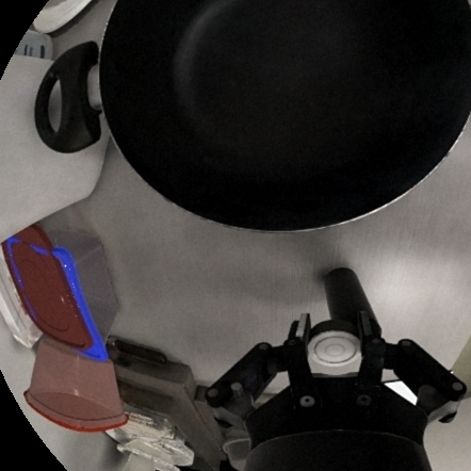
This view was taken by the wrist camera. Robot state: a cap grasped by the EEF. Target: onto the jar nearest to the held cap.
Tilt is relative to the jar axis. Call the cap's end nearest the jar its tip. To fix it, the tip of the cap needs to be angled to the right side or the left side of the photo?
It needs to be angled to the left side.
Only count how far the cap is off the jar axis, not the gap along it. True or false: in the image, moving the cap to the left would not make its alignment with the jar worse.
False
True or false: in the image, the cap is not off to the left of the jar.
False
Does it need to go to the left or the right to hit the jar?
right
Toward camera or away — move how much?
18.8 mm away from the camera.
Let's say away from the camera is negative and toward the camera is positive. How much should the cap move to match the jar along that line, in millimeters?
-18.8 mm
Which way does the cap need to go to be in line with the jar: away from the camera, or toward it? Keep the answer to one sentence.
It needs to go away from the camera.
